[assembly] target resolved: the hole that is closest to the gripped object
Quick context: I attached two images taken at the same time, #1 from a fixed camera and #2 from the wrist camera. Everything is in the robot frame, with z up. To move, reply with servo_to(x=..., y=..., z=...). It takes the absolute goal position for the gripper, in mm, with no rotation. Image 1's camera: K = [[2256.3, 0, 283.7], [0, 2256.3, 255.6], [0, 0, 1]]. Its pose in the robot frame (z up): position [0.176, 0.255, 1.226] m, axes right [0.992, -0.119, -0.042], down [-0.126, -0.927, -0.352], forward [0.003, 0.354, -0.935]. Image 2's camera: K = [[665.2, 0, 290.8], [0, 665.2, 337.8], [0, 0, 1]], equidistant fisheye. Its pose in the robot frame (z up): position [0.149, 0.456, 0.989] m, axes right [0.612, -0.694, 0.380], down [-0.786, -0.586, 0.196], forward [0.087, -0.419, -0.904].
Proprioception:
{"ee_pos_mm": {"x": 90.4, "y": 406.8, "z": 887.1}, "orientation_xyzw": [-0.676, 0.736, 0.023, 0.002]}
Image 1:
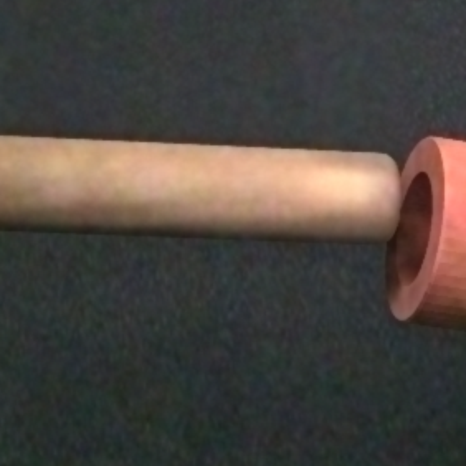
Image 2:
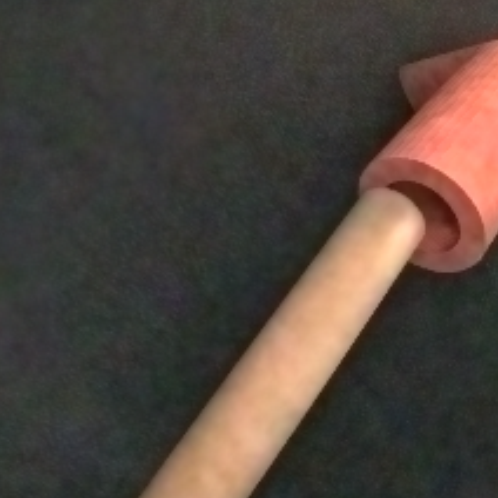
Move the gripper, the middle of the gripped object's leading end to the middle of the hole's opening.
servo_to(x=93.2, y=401.0, z=886.8)
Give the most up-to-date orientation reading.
[-0.676, 0.736, 0.023, 0.002]
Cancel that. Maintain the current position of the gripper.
servo_to(x=90.4, y=406.8, z=887.1)
